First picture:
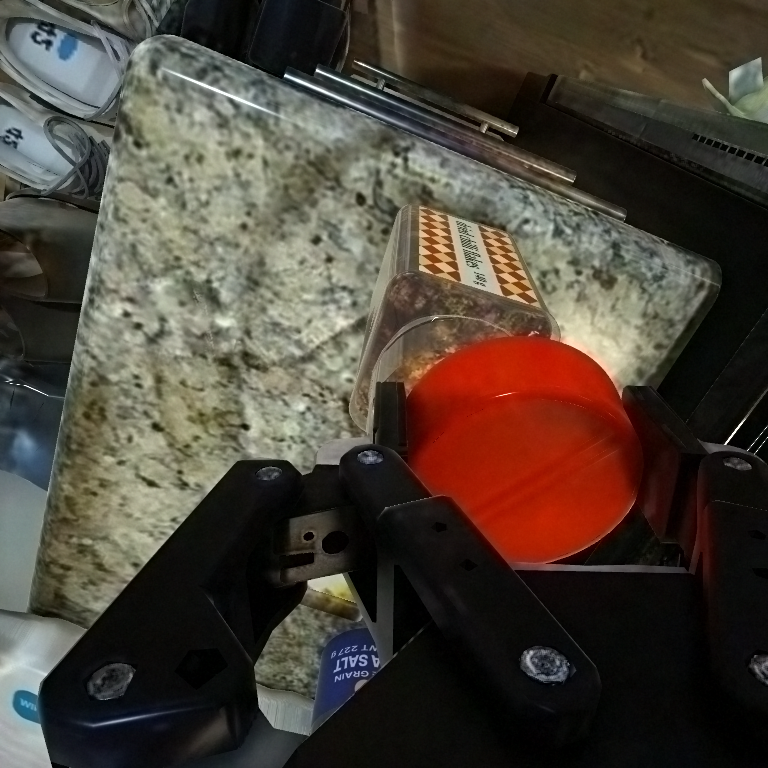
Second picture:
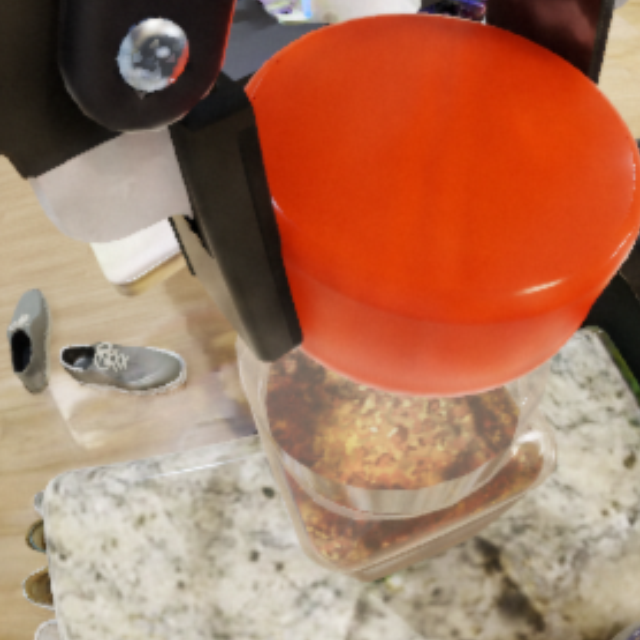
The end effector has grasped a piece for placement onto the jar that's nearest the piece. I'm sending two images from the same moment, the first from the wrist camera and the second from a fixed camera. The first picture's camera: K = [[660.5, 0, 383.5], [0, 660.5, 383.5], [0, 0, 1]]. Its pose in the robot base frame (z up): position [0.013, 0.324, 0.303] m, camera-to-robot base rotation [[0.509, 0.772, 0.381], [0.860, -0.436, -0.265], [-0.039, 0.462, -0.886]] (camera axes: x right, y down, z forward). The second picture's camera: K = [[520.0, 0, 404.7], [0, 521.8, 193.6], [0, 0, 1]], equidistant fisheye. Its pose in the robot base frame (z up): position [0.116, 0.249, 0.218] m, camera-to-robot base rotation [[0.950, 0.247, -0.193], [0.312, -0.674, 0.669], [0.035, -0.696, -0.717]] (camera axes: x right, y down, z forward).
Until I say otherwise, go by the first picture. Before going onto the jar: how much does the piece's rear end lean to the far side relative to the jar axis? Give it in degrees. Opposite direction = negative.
5.5
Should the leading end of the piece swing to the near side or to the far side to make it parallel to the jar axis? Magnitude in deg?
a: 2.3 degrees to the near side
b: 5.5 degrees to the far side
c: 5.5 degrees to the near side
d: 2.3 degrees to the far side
b
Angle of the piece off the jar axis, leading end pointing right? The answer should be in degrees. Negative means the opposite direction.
-0.6
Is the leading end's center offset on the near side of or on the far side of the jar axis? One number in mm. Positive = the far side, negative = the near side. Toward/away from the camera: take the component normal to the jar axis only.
-4.1
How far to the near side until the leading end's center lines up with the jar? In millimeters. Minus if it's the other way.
-4.1
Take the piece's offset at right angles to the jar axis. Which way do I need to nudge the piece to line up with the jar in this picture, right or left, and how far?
Left, 13.4 mm
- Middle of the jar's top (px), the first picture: (456, 431)
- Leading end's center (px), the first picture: (508, 432)
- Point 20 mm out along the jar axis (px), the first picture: (461, 472)
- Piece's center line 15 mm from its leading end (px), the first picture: (517, 469)
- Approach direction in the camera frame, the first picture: [0.04, -0.46, 0.89]
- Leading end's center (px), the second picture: (425, 223)
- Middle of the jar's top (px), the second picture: (393, 332)
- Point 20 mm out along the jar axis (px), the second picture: (396, 255)
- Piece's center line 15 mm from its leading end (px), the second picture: (442, 154)
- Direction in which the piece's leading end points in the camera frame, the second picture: [-0.12, 0.66, 0.75]
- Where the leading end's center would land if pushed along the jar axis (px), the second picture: (421, 265)
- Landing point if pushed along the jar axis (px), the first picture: (503, 410)
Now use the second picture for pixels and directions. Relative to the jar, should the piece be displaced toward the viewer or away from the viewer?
Toward the viewer
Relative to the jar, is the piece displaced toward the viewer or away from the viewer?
Away from the viewer
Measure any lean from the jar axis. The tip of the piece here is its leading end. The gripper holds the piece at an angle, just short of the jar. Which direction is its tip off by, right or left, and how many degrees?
Left, 5.0 degrees
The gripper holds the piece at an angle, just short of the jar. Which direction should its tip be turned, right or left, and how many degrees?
Right, 5.0 degrees
